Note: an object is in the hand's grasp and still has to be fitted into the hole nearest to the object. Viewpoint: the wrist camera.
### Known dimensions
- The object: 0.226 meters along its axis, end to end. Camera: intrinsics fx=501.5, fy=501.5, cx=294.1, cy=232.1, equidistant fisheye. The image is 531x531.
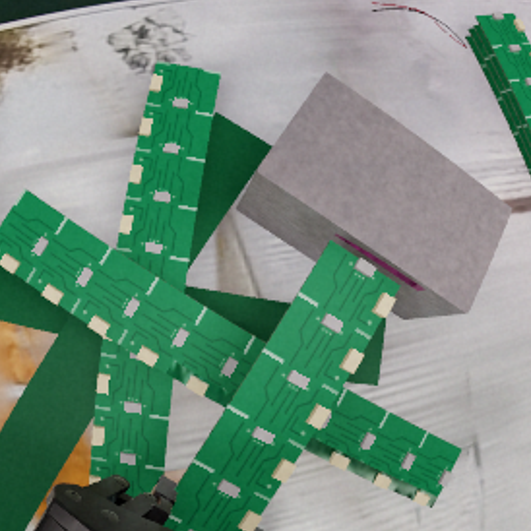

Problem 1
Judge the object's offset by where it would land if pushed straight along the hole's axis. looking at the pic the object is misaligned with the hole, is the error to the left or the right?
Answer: to the left
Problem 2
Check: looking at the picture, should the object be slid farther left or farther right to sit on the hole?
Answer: Farther right
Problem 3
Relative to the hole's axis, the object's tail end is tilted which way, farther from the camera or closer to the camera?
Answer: Farther
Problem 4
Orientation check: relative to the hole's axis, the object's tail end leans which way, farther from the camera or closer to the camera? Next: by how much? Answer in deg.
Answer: Farther, 3.9 degrees
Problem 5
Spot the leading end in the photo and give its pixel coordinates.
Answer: (367, 262)
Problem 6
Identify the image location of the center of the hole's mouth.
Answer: (380, 262)
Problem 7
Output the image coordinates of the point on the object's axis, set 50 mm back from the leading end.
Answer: (293, 386)
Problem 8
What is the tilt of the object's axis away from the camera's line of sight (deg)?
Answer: 75.3 degrees
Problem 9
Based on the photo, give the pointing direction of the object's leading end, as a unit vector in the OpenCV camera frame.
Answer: [0.52, -0.82, 0.23]
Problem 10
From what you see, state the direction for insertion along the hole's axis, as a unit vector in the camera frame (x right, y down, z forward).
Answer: [0.50, -0.81, 0.30]
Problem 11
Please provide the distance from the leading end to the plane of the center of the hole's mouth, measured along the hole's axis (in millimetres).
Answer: 2.8 mm
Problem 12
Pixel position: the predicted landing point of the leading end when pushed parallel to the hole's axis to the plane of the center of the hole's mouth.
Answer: (370, 256)
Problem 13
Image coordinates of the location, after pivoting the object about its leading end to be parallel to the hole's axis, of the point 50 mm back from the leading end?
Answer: (295, 387)
